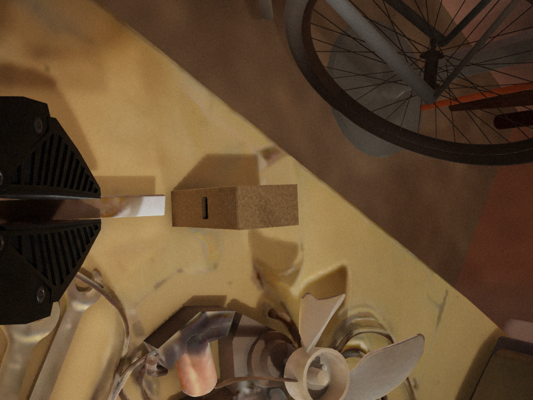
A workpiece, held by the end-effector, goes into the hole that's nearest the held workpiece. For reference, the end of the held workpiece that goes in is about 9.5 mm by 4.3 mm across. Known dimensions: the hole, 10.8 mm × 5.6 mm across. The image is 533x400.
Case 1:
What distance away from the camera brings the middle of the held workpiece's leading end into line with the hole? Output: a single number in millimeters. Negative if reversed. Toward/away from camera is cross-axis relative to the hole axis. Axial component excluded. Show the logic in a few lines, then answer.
Leading end at (163, 204), hole at (204, 208)
Gap along the axis ≈ 20.2 mm
Pushed straight in, it lands at (201, 202)
Its miss has a component of 2.9 px farther from the camera
Scale that way ≈ 1.01 px/mm
Offset = 2.9 / 1.01 = 2.9 mm
Answer: -2.9

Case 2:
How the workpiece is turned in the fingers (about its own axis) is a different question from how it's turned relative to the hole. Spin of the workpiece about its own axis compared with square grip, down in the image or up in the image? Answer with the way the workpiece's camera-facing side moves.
down

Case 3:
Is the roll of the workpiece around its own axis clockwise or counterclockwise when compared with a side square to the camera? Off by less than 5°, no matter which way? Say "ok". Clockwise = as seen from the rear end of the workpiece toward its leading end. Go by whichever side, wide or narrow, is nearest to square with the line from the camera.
clockwise

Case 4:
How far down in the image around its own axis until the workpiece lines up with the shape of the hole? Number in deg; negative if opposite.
-11

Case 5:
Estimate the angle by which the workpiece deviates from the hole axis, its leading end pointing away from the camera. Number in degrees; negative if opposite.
-1
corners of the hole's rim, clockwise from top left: (201, 197), (207, 196), (208, 219), (202, 219)
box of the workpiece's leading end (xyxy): [160, 194, 165, 215]
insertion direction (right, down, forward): [0.81, -0.04, 0.59]
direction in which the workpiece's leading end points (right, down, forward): [0.81, -0.03, 0.58]
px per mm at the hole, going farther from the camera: 1.0
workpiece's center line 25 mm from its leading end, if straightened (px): (109, 207)
